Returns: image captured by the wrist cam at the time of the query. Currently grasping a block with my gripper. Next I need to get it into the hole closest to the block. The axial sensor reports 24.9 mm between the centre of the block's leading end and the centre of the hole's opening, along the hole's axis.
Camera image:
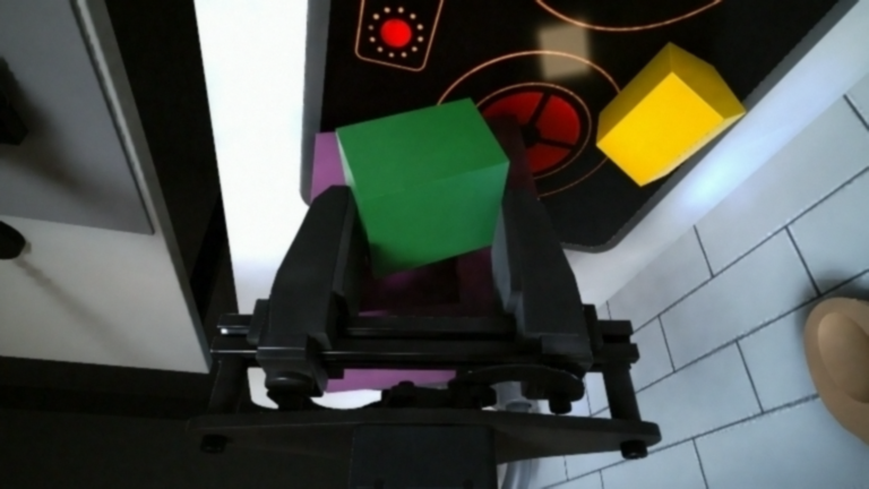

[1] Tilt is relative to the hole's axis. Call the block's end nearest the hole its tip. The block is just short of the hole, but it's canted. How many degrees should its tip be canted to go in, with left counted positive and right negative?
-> -4°

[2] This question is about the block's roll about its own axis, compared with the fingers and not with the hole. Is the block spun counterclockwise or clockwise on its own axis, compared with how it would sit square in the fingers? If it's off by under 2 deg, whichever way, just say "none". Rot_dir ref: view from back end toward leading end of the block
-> counterclockwise

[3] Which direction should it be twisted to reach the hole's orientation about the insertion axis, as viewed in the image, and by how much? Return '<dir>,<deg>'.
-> clockwise,15

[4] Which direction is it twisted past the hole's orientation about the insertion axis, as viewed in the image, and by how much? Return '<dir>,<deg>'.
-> counterclockwise,15

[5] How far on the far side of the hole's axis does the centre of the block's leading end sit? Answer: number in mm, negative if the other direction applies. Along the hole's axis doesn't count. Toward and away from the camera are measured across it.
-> -2

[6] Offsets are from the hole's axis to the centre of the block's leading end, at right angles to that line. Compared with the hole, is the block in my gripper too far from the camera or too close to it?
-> It's too close to the camera.

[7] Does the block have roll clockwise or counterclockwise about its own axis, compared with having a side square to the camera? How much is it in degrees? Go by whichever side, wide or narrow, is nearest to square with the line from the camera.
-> 19 deg counterclockwise

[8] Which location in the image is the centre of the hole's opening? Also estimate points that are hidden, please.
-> (399, 270)

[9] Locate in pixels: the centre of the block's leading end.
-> (421, 229)

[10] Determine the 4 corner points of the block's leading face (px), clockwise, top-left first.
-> (352, 214), (461, 185), (493, 244), (374, 280)

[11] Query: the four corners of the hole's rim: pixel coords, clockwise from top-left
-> (341, 241), (454, 230), (463, 302), (339, 314)

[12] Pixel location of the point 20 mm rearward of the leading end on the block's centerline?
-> (420, 187)

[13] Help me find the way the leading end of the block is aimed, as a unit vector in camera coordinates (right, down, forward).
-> [-0.02, 0.57, 0.82]

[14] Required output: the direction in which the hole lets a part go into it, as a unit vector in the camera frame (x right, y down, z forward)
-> [0.05, 0.57, 0.82]

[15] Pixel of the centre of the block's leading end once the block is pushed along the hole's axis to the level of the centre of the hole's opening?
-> (426, 270)

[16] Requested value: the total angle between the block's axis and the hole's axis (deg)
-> 4
